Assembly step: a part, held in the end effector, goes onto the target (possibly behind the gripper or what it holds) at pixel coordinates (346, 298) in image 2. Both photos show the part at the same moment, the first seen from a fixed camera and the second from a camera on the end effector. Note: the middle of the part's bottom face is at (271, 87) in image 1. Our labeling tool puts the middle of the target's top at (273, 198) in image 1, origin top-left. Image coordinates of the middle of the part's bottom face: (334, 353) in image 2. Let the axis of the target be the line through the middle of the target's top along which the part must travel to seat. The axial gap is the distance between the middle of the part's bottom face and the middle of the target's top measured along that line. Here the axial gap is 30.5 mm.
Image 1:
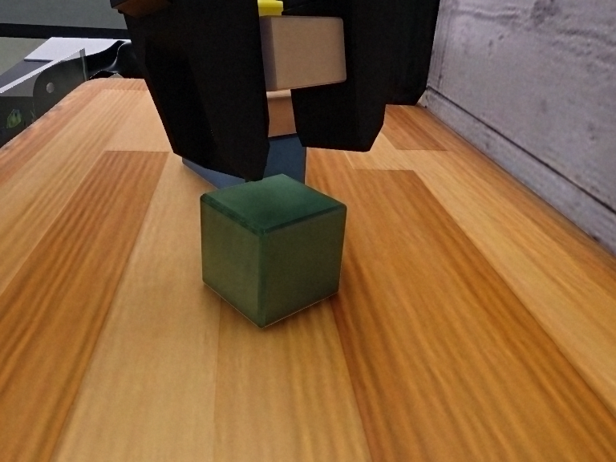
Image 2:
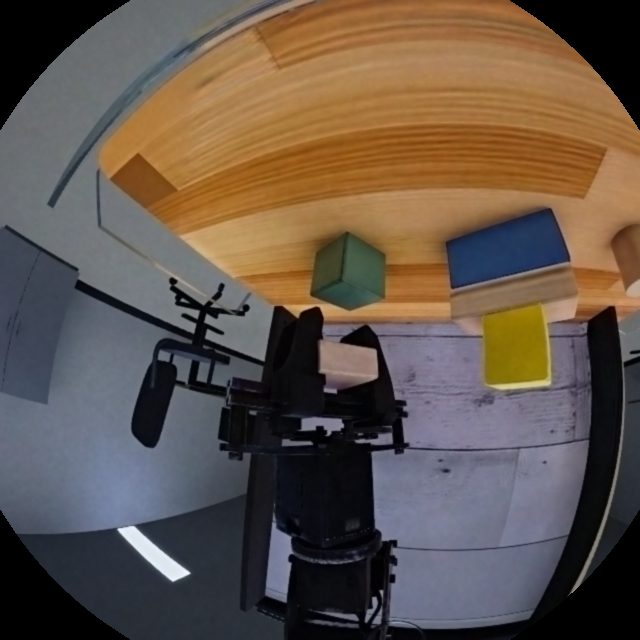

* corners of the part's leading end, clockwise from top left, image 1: (184, 95), (267, 84), (356, 80), (277, 91)
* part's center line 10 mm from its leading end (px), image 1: (267, 44)
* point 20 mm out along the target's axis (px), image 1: (276, 127)
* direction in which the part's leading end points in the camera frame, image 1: [0.07, 0.95, 0.31]
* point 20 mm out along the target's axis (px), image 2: (342, 334)
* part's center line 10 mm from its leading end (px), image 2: (335, 373)
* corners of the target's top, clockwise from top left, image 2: (308, 296), (342, 279), (386, 300), (349, 312)
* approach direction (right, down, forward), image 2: [0.12, -0.94, 0.31]
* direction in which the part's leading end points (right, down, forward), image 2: [0.00, -0.89, 0.46]
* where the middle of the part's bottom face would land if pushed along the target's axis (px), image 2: (341, 297)
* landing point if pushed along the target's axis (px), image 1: (268, 202)
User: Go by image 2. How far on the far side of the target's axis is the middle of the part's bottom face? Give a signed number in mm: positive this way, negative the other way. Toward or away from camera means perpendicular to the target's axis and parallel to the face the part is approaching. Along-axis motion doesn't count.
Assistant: -0.7
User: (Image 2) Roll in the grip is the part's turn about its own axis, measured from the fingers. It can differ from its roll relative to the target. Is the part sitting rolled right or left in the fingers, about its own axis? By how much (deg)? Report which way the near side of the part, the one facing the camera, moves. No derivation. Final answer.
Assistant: 9° left
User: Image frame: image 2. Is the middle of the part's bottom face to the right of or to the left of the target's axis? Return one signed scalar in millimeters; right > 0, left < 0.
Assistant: -2.9
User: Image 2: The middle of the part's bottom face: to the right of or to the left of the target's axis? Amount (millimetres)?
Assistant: 2.9 mm left
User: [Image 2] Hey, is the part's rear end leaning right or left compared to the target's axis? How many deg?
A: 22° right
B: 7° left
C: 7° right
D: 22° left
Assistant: C
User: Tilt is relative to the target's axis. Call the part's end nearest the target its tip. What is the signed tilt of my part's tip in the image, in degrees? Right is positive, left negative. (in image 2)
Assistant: -7°
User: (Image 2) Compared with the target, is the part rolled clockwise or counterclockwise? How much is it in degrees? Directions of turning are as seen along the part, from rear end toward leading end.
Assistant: 11° counterclockwise
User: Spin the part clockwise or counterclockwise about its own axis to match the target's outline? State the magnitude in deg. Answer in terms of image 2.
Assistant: 11° clockwise
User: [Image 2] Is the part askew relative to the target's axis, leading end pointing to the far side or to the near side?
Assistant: far side
